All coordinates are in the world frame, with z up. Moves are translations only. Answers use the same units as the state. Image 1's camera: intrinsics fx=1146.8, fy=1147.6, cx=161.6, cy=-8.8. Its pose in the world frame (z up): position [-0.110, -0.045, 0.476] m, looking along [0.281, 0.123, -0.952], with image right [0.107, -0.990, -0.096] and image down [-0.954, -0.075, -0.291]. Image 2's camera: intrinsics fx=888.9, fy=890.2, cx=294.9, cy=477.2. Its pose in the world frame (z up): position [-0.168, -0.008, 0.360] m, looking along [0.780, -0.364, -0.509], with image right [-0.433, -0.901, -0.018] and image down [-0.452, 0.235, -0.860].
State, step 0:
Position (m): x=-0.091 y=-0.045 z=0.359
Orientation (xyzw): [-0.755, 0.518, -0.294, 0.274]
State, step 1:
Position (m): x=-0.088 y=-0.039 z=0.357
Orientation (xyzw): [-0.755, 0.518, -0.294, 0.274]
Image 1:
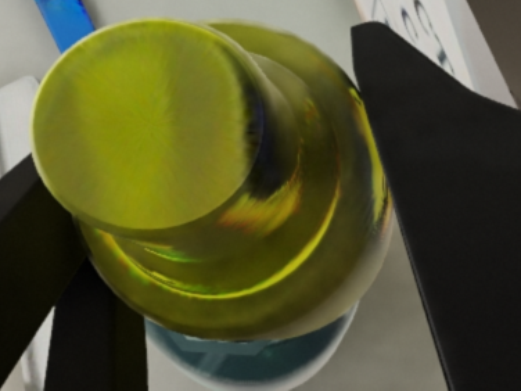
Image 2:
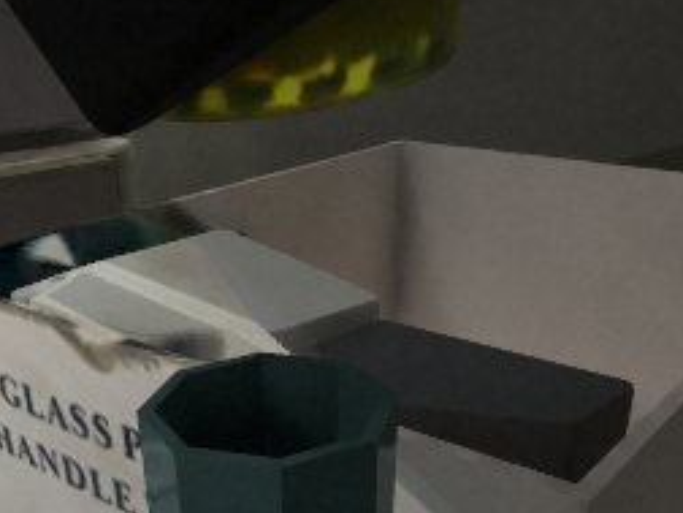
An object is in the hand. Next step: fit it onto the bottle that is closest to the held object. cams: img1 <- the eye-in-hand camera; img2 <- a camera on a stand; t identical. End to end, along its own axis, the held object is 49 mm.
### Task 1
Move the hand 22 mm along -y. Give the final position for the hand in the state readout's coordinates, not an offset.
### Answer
x=-0.088 y=-0.061 z=0.357
